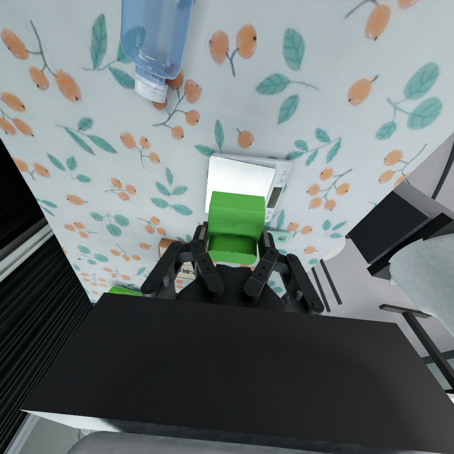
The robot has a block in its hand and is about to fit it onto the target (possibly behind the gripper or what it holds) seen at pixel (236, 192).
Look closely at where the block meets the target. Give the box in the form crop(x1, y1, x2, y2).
crop(140, 120, 320, 300)
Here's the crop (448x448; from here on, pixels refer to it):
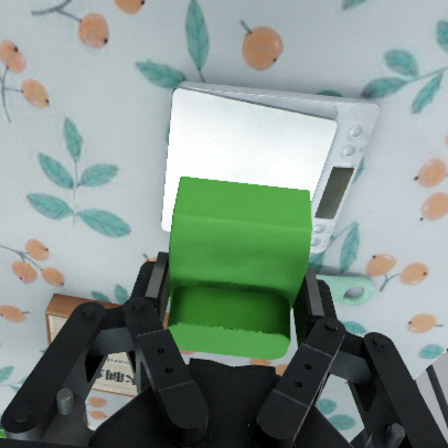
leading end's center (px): (238, 226)
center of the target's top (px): (240, 180)
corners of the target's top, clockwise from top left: (172, 86), (342, 117), (293, 253), (159, 231)
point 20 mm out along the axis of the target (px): (240, 197)
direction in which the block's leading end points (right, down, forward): [0.09, -0.79, 0.60]
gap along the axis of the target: 57.2 mm
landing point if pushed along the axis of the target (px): (240, 174)

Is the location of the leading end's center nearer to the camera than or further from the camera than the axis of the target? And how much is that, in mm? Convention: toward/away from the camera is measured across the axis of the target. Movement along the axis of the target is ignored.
nearer, 4.7 mm

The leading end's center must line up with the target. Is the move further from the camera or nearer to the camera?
further

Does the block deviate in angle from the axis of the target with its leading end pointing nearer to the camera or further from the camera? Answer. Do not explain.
nearer

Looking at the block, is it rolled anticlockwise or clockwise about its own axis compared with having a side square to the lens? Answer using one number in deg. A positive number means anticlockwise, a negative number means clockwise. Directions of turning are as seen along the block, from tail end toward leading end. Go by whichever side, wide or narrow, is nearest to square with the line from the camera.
-3.1

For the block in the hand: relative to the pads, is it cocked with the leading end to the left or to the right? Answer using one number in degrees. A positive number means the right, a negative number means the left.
0.3

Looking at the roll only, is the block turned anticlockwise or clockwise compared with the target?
anticlockwise

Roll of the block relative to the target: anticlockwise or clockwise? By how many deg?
anticlockwise, 4.2°

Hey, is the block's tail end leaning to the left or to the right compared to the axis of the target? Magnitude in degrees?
left, 1.8°
